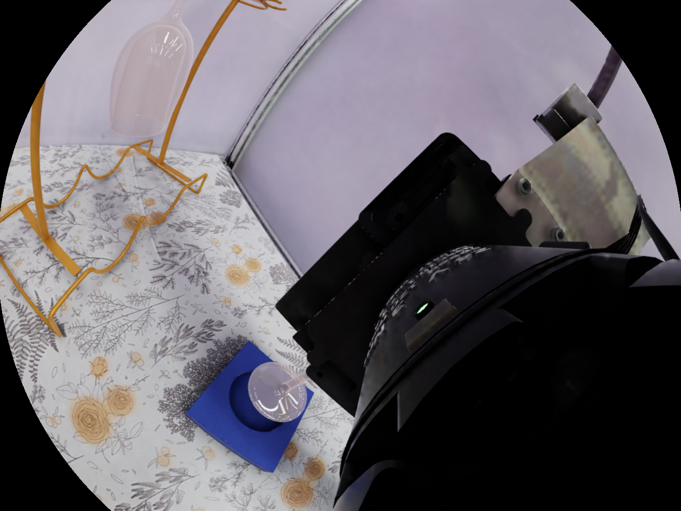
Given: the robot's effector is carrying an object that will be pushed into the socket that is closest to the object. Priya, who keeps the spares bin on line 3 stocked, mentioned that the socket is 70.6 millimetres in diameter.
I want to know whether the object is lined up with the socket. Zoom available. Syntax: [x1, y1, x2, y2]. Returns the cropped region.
[230, 320, 380, 470]
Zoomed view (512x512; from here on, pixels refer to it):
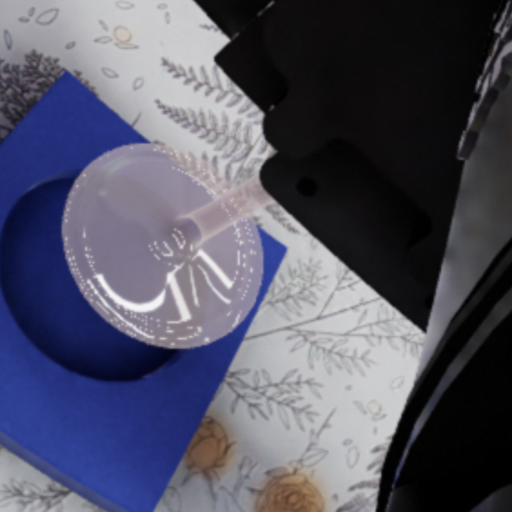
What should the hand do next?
Move the object 15.1 mm left and 13.7 mm down in the image. Then push it straight in.
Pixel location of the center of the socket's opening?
[107, 273]
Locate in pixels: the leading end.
[165, 244]
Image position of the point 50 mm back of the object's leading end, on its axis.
[243, 201]
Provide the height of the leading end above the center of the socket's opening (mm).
6.1 mm
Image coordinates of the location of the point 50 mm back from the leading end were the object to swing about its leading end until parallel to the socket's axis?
[244, 202]
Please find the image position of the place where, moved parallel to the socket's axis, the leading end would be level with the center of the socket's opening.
[157, 248]
